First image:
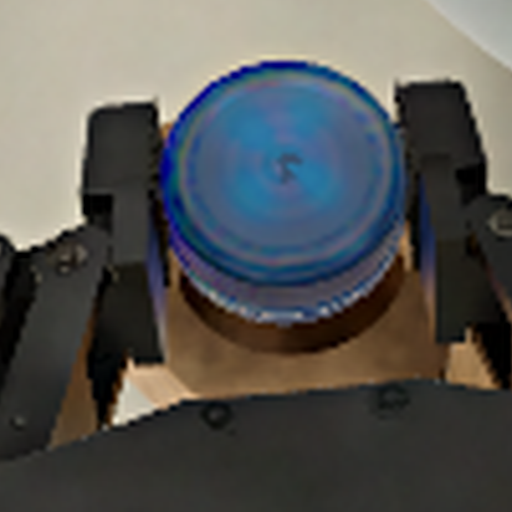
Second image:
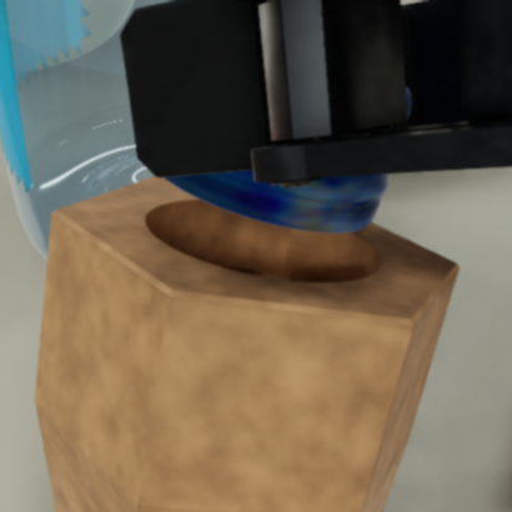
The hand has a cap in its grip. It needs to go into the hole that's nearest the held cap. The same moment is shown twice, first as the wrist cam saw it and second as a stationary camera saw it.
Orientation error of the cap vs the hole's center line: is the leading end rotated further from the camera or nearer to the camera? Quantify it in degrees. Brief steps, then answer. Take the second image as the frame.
If it were straight, the cap would be seen about 76° from end-on
It's seen about 74° from end-on
Its back end leans 76 - 74 = 2° nearer to the camera, so its leading end points further from the camera
Final answer: 2° further

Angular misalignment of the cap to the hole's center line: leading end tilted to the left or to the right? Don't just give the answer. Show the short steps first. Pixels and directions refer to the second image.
Leading end at [260, 184]
10 mm back along its center line: [282, 110]
If it were straight, that would be at [275, 107]
The difference has a component of 7.8 px to the right
At about 7.79 px/mm, that's 7.8 / 7.79 = 1.0 mm
Its back end leans asin(1.0 / 10) = 6° that way, so its leading end points to the left
Final answer: left
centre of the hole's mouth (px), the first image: [290, 247]
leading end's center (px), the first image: [285, 213]
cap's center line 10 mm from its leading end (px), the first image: [284, 185]
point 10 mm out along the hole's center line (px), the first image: [288, 214]
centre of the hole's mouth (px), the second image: [264, 237]
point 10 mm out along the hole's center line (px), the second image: [278, 164]
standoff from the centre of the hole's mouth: 6.9 mm
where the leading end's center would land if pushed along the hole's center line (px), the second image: [251, 233]
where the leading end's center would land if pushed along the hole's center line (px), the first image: [286, 235]

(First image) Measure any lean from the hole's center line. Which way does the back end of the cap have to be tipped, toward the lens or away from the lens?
Away from the lens
